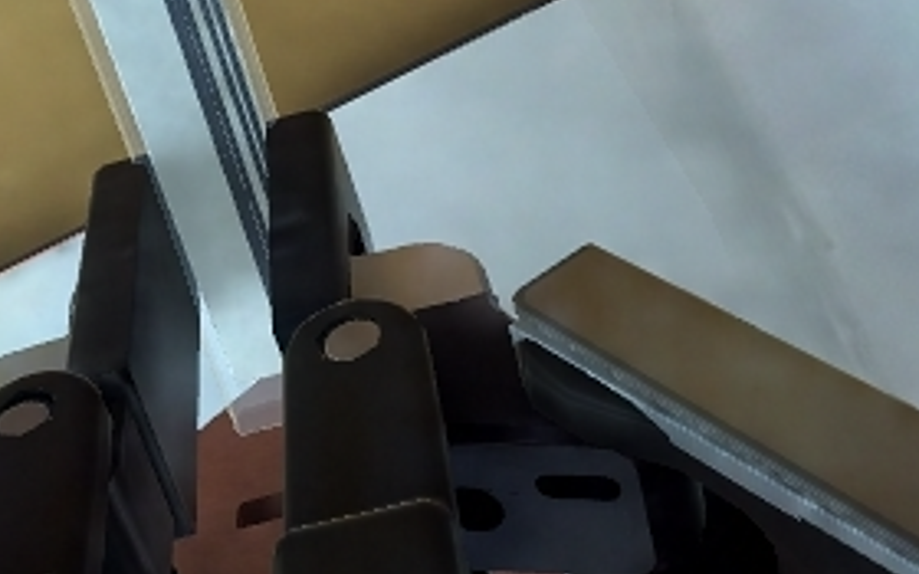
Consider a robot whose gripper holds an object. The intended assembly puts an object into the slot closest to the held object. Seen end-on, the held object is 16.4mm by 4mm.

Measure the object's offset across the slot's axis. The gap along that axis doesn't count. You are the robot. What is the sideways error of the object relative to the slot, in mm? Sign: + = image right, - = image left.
+2.1 mm

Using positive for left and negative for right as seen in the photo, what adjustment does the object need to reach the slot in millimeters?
+2.1 mm

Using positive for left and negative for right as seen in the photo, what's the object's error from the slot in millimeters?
-2.1 mm

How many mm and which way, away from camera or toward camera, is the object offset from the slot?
8.0 mm away from the camera.

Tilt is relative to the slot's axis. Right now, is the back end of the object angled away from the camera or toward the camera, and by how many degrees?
Toward the camera, 16 degrees

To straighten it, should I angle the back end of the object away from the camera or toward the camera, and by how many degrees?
Away from the camera, 16 degrees

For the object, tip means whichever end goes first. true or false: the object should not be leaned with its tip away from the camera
true
